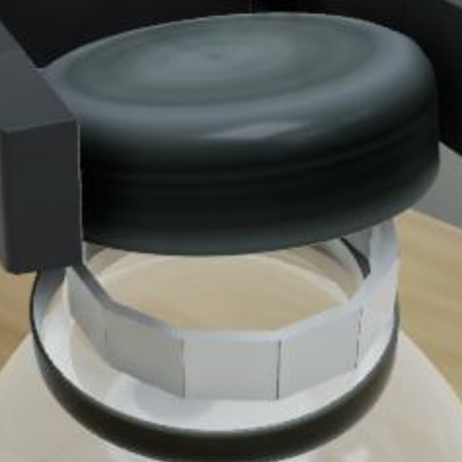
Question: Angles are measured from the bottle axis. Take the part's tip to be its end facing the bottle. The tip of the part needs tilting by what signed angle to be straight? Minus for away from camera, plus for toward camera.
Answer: -17°

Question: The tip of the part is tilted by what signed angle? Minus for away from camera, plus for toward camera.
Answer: +17°

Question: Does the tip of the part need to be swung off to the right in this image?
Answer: No.

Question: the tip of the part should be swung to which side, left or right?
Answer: left
